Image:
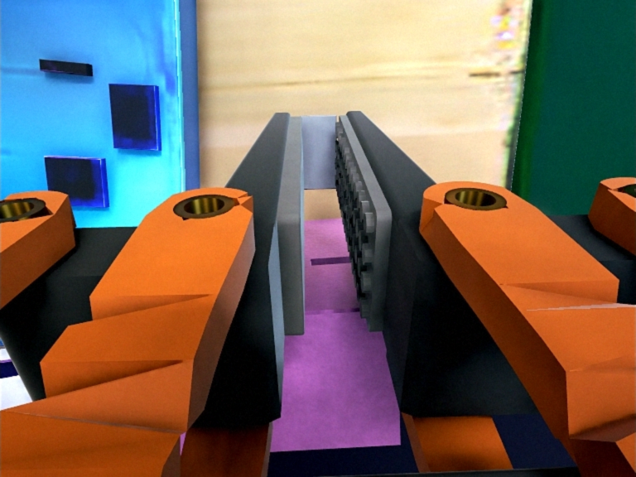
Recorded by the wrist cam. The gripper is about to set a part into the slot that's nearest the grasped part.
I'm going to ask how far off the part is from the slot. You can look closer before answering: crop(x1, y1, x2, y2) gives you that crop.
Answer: crop(220, 90, 430, 300)
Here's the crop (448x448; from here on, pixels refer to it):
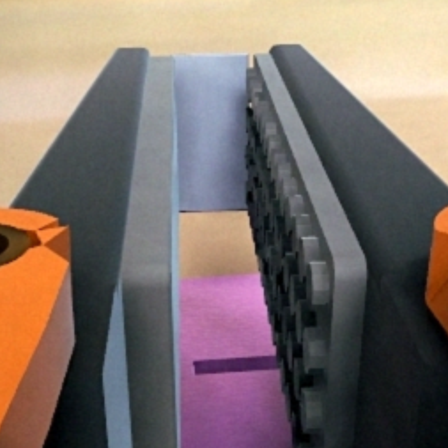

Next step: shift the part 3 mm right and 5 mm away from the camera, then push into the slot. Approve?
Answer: Not yet. That move goes the wrong way. Tilt the part's back end 3° left, pivoting on its leading end. Twist it 3° clockwise, as seen from its back end. Move the part 3 mm right and 5 mm towards the camera. Then slide it straight in.
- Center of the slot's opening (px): [242, 364]
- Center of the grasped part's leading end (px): [211, 210]
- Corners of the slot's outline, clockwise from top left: [193, 360], [289, 354], [293, 368], [192, 375]
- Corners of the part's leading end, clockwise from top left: [174, 210], [248, 208], [250, 210], [174, 212]
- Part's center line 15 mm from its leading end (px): [209, 94]
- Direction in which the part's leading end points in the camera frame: [0.02, 0.97, 0.24]
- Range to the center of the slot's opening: 11.5 cm
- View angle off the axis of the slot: 72°
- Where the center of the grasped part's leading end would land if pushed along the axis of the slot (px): [222, 354]
